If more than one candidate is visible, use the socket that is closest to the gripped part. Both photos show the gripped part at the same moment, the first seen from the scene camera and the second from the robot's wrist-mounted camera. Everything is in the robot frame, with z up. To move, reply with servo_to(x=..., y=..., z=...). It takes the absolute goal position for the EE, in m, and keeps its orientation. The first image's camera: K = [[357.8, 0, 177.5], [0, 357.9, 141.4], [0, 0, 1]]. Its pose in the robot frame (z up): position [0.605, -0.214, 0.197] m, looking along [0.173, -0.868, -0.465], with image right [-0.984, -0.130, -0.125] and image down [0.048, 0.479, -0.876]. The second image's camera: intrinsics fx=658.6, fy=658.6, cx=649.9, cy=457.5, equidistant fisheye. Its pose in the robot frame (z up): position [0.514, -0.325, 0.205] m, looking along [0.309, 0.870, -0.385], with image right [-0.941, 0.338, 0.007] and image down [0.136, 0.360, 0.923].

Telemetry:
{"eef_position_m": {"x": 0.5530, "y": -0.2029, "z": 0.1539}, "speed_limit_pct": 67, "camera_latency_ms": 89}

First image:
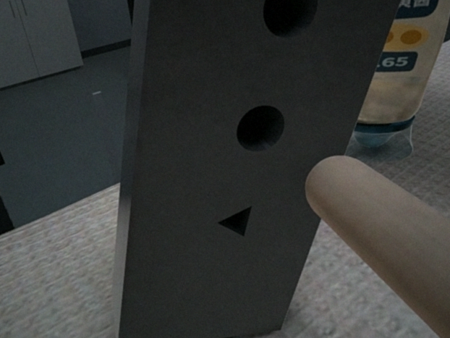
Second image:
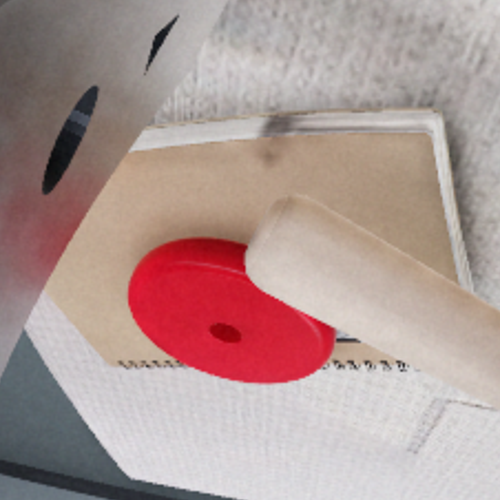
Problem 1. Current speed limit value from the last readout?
67%
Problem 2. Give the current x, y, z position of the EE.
{"x": 0.5530, "y": -0.2029, "z": 0.1539}
